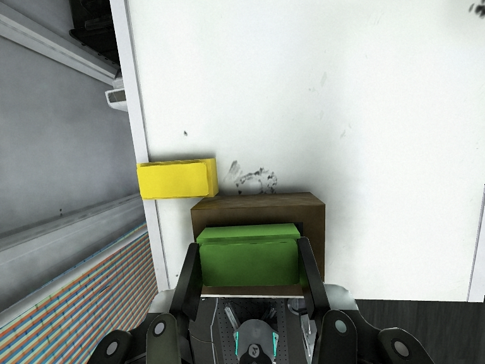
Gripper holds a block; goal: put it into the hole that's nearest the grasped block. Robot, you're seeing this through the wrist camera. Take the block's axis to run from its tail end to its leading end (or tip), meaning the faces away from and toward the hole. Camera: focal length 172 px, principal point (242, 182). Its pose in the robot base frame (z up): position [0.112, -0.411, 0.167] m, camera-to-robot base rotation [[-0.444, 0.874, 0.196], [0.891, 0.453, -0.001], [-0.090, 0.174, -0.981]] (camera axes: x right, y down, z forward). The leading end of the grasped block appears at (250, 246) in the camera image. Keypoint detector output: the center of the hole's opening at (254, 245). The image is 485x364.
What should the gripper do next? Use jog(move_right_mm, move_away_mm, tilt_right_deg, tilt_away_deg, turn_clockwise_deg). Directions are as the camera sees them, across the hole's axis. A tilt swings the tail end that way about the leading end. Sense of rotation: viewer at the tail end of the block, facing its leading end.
jog(3.1, 0.6, 0, 5, 1)

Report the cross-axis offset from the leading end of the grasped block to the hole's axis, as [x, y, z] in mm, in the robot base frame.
[-0.7, 3.1, 0.0]

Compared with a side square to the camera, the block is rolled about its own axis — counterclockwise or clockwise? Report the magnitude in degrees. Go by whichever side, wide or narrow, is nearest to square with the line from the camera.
Counterclockwise, 9.4°

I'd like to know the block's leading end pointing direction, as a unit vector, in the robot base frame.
[0.07, 0.03, -1.00]

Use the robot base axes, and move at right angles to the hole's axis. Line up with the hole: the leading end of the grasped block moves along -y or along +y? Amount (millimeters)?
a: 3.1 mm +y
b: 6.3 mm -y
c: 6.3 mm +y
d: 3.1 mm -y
a

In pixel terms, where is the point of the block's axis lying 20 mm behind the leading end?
(248, 261)

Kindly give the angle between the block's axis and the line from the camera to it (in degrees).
26.1°

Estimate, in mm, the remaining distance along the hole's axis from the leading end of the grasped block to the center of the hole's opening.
2.4 mm

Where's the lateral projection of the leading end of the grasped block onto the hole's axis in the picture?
(254, 247)

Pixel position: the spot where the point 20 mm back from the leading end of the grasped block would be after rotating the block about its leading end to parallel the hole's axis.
(248, 264)

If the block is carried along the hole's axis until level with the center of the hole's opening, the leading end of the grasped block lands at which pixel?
(250, 244)

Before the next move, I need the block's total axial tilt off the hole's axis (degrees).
4.7°
